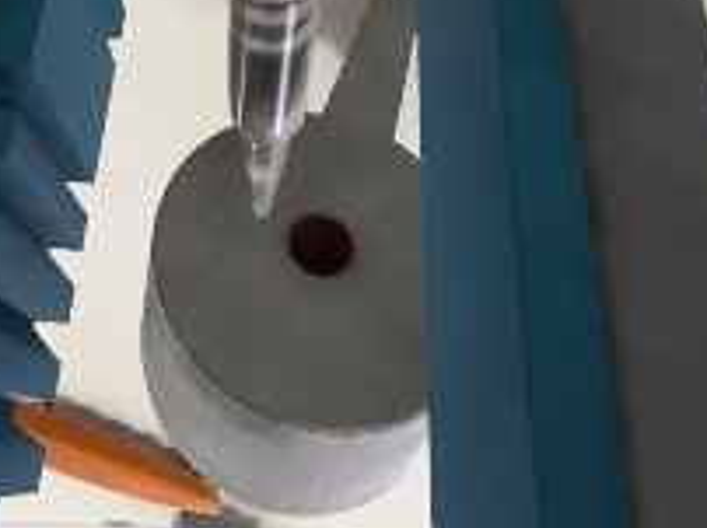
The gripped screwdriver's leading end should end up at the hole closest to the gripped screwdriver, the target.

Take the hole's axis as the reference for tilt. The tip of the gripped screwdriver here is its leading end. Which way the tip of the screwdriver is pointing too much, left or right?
It points too much to the right.
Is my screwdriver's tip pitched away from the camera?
Yes.
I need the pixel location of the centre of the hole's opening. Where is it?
x=321, y=245
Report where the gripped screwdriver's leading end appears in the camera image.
x=262, y=210
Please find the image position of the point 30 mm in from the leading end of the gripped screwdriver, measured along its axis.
x=272, y=12
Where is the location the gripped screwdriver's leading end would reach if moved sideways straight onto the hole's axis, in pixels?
x=330, y=216
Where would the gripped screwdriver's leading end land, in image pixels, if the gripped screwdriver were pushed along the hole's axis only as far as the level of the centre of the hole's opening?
x=255, y=239
